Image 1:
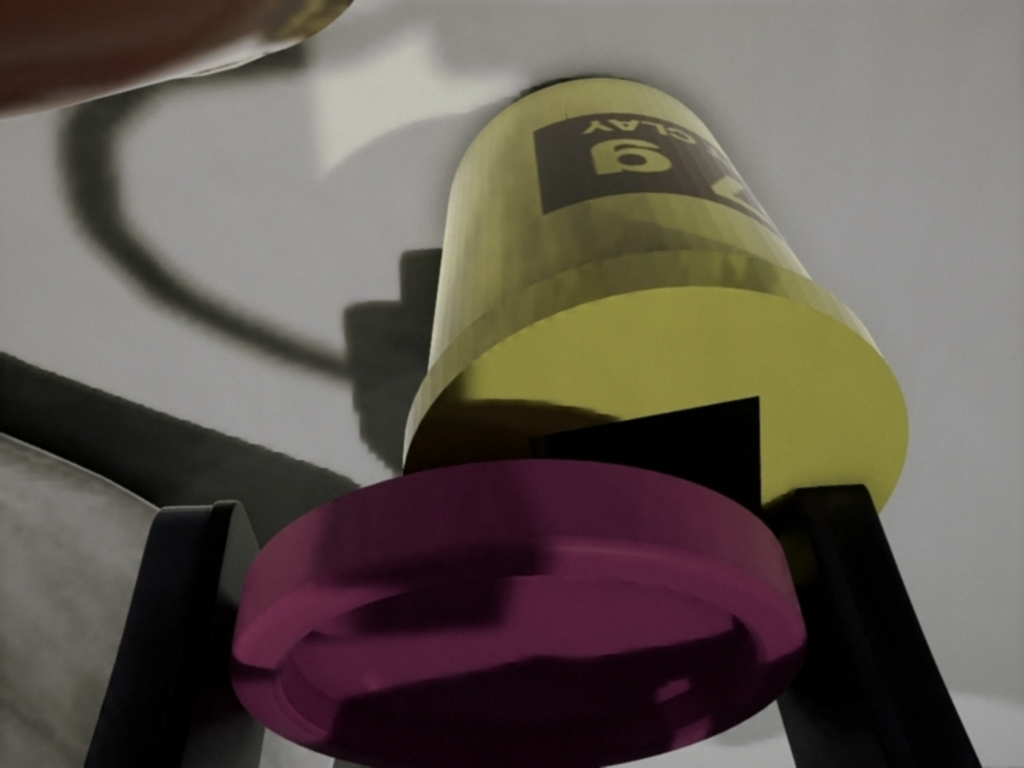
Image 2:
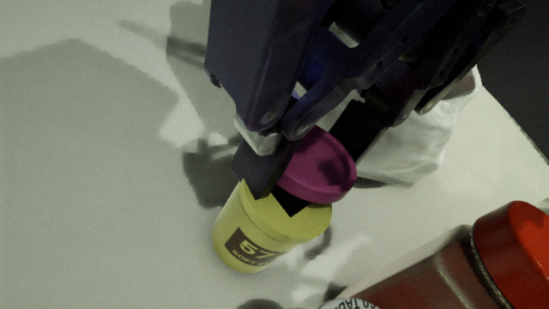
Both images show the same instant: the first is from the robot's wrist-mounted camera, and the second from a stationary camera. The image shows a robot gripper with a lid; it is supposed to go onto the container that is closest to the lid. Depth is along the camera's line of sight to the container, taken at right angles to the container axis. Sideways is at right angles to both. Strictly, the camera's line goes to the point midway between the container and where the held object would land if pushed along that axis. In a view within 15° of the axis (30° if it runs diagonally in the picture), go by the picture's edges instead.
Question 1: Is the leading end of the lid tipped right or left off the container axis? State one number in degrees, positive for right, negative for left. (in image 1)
1
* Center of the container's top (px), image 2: [290, 191]
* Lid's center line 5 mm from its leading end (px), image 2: [307, 153]
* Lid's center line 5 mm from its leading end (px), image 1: [519, 666]
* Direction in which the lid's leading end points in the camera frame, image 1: [-0.05, -0.76, 0.65]
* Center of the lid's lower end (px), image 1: [517, 615]
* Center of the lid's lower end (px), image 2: [303, 161]
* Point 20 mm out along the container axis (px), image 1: [700, 696]
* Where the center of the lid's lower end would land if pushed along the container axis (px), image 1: [514, 571]
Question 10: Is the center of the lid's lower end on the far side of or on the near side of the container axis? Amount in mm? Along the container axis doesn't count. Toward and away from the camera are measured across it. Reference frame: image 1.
Far side, 9 mm
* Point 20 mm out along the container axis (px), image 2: [314, 165]
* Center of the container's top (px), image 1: [652, 492]
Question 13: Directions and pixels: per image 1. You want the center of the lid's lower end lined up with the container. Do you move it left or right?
Right
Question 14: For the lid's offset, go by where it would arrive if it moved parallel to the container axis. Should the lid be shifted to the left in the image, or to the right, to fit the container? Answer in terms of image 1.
It should be shifted to the right.
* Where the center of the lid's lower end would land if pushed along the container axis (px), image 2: [297, 167]
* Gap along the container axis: 5 mm
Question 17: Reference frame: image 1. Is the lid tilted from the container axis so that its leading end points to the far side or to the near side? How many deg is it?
Near side, 8 degrees
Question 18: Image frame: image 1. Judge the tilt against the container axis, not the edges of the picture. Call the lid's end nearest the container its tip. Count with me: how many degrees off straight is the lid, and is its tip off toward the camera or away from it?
8 degrees, toward the camera.
